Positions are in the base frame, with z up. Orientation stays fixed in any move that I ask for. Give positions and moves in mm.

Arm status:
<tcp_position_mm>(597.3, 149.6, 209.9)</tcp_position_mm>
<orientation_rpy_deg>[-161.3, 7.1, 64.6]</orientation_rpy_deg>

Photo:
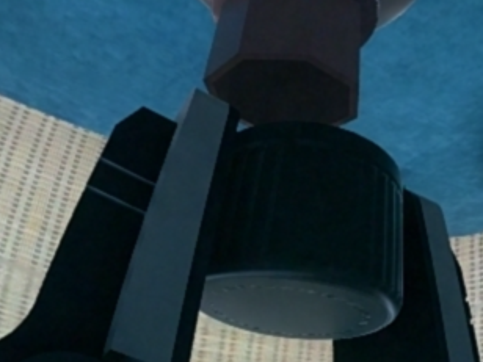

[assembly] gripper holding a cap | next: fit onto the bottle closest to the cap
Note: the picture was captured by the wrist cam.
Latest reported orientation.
[-161.3, 7.1, 64.6]
